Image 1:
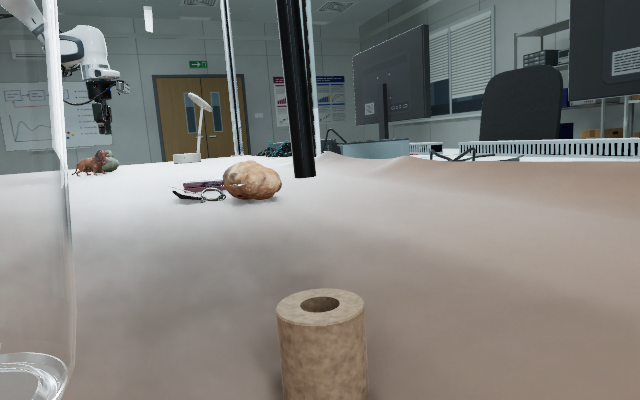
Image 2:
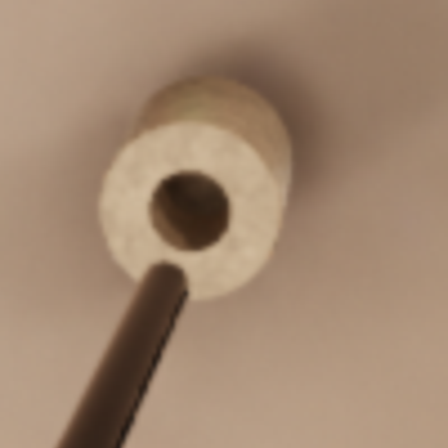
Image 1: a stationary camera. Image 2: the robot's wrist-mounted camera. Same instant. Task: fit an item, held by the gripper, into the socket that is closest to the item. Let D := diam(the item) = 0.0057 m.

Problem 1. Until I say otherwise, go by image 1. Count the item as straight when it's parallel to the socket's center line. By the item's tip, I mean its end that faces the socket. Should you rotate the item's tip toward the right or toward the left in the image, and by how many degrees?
Toward the left, 2°

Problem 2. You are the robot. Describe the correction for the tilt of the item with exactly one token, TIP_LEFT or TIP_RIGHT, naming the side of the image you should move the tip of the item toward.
TIP_LEFT

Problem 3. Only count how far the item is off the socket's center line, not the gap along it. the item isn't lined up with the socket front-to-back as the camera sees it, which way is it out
back, away from the camera

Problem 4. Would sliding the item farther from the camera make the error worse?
Yes

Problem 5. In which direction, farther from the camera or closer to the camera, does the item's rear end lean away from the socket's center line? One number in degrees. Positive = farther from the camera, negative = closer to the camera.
-1

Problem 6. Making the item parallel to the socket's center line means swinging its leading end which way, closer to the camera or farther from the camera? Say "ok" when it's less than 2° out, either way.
ok

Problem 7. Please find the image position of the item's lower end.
(305, 176)

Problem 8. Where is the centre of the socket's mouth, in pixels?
(319, 304)

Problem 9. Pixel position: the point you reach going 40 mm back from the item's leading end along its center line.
(289, 18)

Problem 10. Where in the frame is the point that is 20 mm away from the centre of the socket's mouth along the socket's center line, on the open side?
(314, 233)

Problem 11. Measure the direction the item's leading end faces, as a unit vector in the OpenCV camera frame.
[0.10, 0.98, 0.17]

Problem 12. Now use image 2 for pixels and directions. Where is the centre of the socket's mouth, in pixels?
(189, 211)

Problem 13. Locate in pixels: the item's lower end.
(165, 285)

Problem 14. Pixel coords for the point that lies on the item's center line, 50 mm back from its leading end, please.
(92, 440)

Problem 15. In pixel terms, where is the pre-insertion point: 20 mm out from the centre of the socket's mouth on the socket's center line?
(173, 257)

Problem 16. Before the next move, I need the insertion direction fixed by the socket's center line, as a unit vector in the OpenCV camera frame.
[0.12, -0.06, 0.99]

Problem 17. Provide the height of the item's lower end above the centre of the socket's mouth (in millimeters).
35.5 mm

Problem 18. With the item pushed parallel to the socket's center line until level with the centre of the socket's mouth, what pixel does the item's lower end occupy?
(194, 199)

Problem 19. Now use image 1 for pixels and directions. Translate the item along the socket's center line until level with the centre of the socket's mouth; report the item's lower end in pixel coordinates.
(314, 303)

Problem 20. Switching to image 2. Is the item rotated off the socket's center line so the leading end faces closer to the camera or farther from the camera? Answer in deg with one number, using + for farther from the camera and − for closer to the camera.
+1
